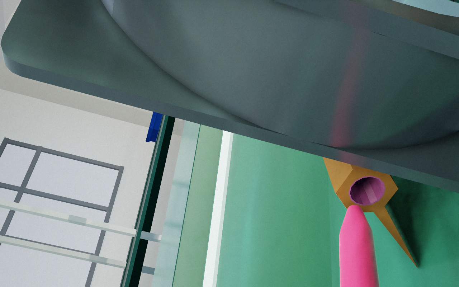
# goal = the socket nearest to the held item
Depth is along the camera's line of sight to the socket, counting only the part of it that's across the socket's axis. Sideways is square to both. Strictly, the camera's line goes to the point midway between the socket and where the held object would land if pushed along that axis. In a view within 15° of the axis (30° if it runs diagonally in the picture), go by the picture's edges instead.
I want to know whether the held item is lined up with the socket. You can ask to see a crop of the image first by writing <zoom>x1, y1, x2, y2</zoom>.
<zoom>280, 137, 430, 287</zoom>
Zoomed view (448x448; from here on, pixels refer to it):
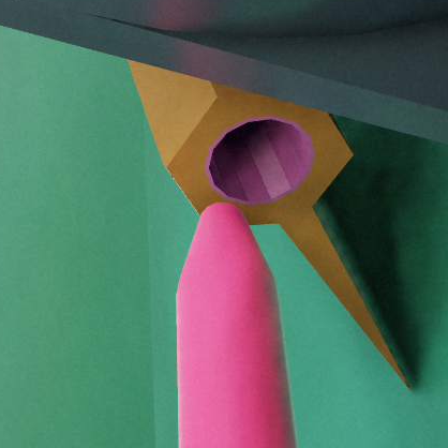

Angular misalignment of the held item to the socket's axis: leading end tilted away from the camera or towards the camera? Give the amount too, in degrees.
Away, 9°

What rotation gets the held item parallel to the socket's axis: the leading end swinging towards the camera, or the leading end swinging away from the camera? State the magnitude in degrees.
Towards, 9°

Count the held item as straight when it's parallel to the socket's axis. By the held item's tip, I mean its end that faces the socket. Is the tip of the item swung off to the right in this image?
Yes.

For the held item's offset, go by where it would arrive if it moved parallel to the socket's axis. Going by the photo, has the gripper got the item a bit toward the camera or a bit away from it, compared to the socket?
A bit away from the camera, 0.7 mm.

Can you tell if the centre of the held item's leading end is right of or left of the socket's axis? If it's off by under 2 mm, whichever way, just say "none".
Left

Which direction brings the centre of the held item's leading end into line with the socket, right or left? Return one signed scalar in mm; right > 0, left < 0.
5.2

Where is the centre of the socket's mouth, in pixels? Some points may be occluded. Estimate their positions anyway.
x=259, y=161

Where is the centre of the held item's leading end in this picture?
x=222, y=221

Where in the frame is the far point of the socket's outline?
x=274, y=197

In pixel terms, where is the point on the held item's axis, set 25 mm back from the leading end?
x=235, y=401

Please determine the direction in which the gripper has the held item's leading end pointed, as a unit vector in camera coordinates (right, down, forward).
[0.19, -0.42, 0.89]

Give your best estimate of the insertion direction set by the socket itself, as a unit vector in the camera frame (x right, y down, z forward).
[-0.02, -0.50, 0.86]

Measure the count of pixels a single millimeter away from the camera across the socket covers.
8.5

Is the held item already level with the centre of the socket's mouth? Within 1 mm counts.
No

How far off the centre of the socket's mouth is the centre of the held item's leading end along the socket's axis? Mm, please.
5.3 mm

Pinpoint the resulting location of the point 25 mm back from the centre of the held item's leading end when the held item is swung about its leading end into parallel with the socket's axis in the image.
x=300, y=426

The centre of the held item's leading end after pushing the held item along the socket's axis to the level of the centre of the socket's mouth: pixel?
x=208, y=186

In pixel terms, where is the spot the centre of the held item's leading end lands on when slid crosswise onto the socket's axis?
x=275, y=195
